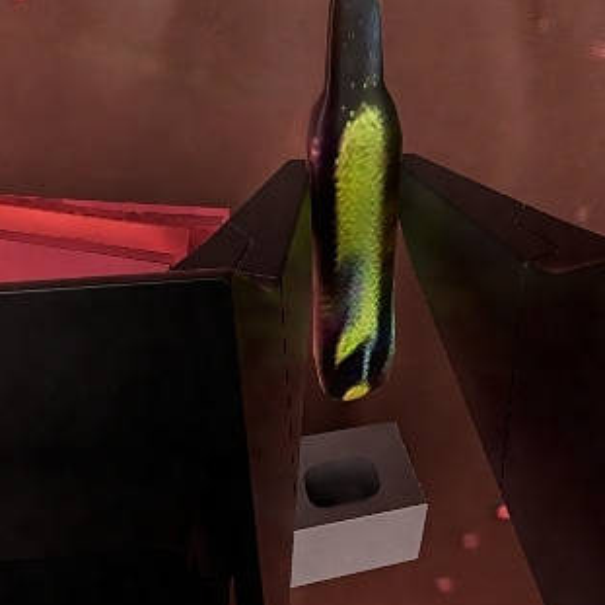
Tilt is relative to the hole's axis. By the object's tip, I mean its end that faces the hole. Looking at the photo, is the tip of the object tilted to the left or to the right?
To the right.
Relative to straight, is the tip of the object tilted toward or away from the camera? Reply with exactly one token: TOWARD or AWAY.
AWAY
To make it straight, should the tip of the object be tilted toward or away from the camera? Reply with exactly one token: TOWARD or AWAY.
TOWARD
